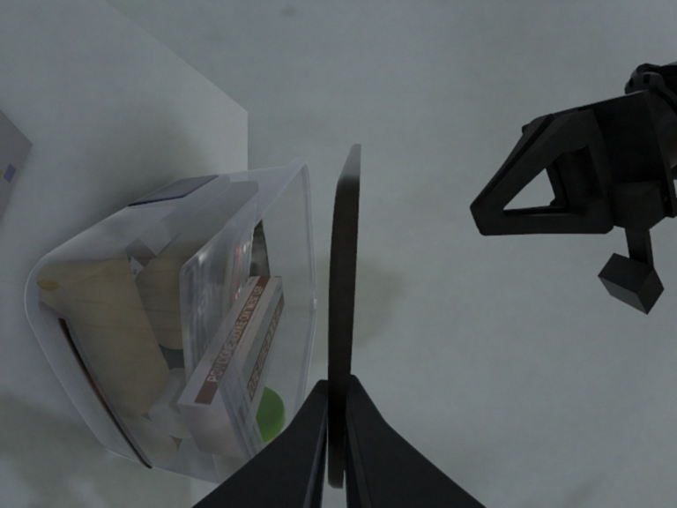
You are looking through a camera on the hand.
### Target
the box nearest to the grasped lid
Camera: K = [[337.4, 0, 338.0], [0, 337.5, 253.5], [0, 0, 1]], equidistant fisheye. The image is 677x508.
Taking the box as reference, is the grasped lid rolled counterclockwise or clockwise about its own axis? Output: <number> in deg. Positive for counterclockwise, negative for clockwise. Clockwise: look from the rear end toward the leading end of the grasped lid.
-1
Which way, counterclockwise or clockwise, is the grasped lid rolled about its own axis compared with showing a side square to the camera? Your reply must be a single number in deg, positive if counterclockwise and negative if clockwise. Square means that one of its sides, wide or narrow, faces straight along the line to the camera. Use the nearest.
27
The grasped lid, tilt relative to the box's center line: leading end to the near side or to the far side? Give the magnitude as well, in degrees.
Far side, 1°
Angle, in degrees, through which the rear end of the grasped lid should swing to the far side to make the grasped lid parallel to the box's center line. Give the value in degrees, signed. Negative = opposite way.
1
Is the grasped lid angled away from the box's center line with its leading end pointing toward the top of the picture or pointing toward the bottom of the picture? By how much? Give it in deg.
Up, 4°
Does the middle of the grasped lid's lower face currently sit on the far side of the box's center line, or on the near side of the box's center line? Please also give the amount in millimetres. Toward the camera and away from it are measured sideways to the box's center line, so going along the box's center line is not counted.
Hard to tell from this view: probably between 5.0 mm to the near side and 9.0 mm to the far side. I'd look again from closer, or from another side.
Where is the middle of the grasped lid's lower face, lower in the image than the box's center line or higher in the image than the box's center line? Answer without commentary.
Higher
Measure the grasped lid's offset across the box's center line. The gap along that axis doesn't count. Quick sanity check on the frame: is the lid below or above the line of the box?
Above
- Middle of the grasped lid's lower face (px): (343, 279)
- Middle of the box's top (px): (297, 300)
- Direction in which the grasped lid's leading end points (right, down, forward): [-1.00, -0.05, 0.05]
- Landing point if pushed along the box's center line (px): (299, 279)
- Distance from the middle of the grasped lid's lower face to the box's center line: 12.4 mm
